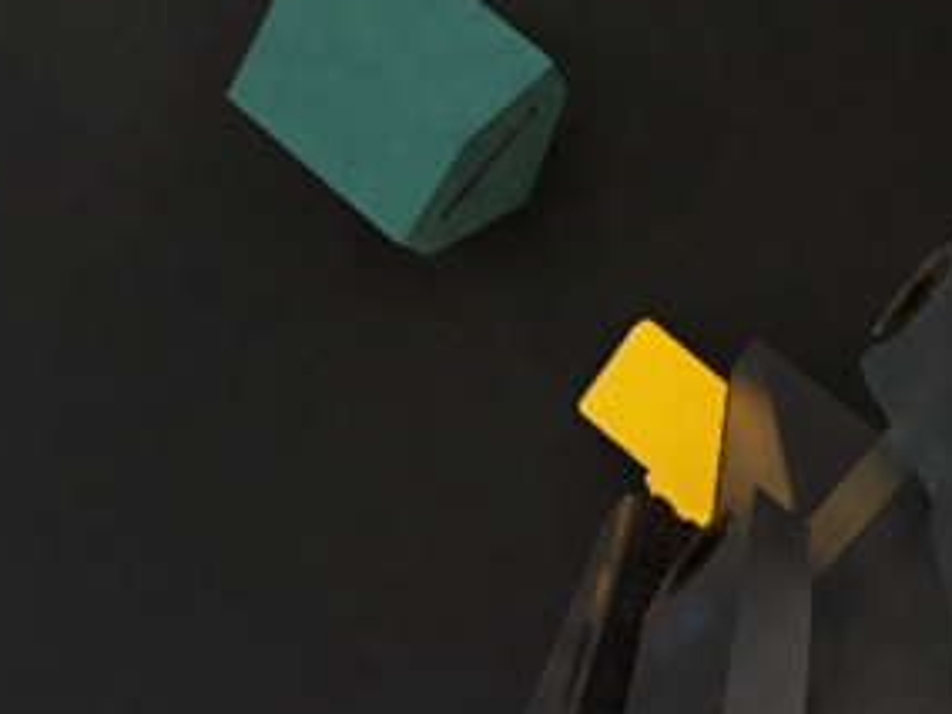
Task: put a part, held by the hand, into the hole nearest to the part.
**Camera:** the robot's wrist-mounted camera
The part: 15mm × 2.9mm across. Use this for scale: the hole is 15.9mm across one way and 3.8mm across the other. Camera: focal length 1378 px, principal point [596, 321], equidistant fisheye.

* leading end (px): [609, 364]
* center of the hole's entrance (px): [488, 164]
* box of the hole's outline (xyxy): [445, 113, 533, 216]
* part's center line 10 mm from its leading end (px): [673, 418]
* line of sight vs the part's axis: 83°
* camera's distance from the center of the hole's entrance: 16.5 cm
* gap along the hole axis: 26 mm
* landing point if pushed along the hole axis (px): [444, 224]

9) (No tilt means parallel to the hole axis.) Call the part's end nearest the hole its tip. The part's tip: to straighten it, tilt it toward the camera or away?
Toward, by 3°.

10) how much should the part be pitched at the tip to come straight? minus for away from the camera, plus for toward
+3°

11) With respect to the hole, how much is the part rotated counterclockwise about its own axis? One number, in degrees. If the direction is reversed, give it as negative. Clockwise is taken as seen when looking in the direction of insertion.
32

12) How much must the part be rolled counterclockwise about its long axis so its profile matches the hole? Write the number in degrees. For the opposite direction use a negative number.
-32

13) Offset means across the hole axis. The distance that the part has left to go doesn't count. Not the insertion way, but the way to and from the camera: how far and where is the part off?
3 mm too far from the camera

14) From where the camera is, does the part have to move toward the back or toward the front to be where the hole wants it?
front

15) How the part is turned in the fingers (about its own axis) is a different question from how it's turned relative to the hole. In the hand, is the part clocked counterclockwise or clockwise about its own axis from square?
counterclockwise
